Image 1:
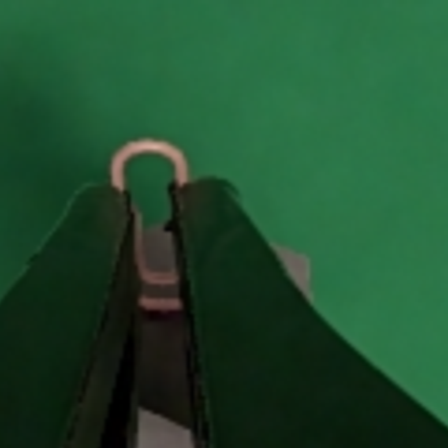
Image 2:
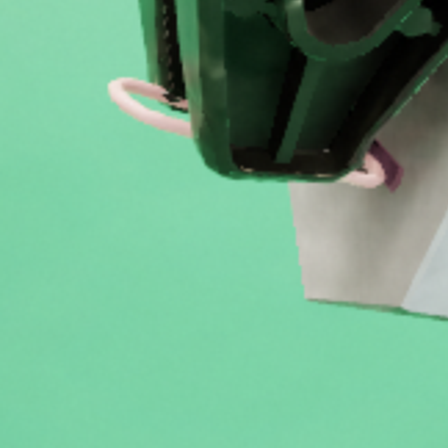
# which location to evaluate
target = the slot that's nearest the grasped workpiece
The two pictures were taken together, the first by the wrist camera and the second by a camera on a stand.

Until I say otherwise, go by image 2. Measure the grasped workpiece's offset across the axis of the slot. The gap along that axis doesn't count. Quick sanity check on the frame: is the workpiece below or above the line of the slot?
Below
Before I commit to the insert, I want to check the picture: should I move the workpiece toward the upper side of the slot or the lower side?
Move it toward the upper side in the picture.
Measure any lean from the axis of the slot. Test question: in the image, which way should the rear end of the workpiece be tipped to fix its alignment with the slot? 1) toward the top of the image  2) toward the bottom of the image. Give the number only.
2
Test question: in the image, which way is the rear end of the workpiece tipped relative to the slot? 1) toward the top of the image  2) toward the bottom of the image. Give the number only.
1
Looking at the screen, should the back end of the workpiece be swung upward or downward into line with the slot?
downward
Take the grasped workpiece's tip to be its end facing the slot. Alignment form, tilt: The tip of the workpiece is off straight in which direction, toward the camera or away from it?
The tip is off straight by 2° away from the camera.
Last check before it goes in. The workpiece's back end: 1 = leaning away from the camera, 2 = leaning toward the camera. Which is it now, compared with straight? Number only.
2
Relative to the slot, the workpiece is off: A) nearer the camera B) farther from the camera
A
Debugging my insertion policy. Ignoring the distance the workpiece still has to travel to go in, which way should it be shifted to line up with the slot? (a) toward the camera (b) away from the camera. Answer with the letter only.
b
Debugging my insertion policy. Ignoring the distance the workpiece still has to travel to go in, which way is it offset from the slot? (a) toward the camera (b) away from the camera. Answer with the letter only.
a
